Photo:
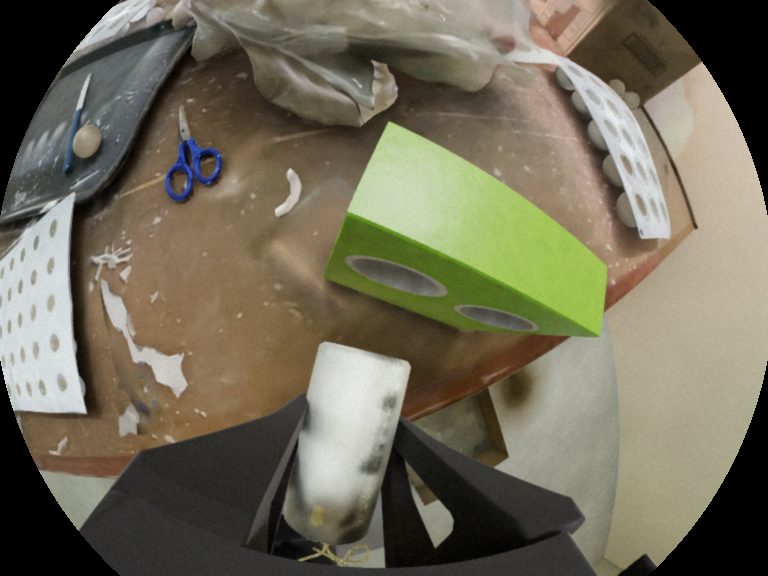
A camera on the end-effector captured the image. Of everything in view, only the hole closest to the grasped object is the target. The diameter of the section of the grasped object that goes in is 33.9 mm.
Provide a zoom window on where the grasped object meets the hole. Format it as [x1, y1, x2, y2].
[170, 176, 570, 576]
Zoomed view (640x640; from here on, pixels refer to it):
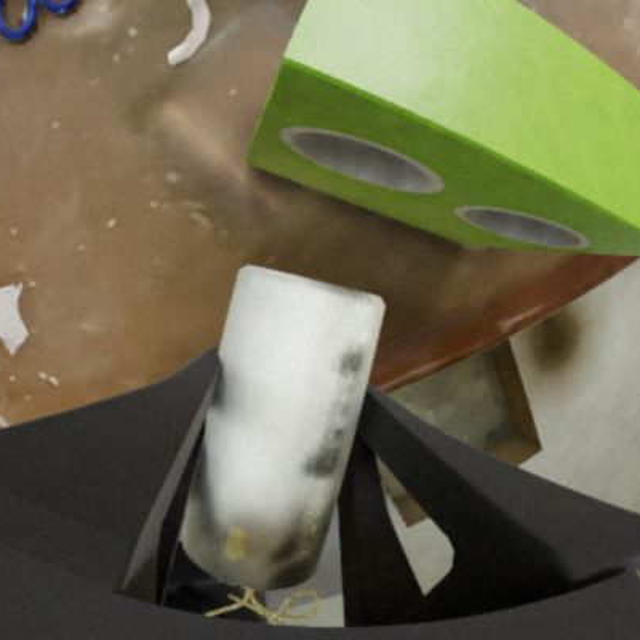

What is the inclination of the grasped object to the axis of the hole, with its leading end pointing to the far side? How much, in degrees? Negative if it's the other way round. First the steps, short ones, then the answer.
Leading end at (313, 282)
50 mm back along its center line: (265, 481)
If it were straight, that would be at (250, 467)
The difference has a component of 9.8 px to the near side
At about 1.96 px/mm, that's 9.8 / 1.96 = 5.0 mm
Its tail end leans asin(5.0 / 50) = 6° that way, so its leading end points to the far side
So: 6

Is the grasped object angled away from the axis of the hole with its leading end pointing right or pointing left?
left

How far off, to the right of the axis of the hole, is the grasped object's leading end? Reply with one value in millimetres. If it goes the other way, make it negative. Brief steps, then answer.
Leading end at (313, 282), hole at (360, 163)
Gap along the axis ≈ 29.8 mm
Pushed straight in, it lands at (354, 160)
Its miss has a component of 6.6 px left
Scale that way ≈ 4.25 px/mm
Offset = 6.6 / 4.25 = 1.6 mm
So: -1.6

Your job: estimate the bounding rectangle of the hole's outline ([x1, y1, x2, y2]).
[291, 132, 431, 189]
